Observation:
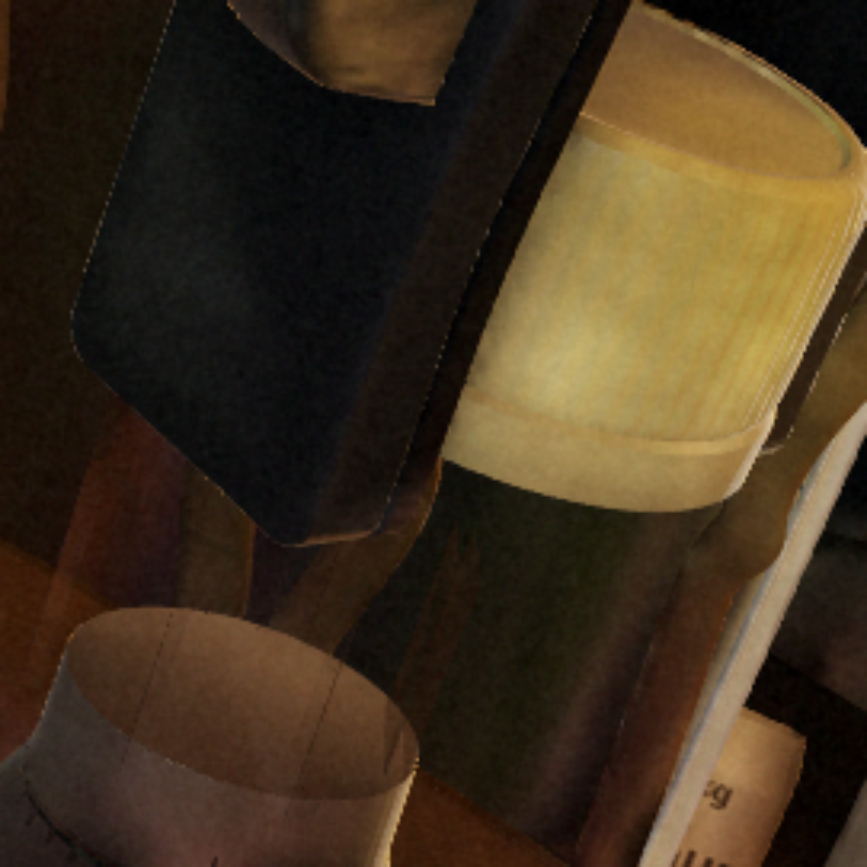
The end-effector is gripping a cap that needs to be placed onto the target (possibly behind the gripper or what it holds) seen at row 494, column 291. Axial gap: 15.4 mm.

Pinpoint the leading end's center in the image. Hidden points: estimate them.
(498, 361)

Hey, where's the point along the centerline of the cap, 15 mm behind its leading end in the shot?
(589, 138)

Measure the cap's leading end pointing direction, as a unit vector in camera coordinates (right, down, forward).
[-0.35, 0.81, 0.46]

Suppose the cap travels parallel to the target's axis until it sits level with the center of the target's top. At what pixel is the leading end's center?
(415, 579)

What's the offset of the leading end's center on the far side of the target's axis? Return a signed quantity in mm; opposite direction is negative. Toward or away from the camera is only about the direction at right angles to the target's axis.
-6.6

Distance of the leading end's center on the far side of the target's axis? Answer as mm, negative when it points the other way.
-6.6

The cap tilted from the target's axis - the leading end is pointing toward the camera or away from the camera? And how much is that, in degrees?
5° away

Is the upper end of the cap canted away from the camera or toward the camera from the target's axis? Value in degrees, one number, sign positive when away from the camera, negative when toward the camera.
-5
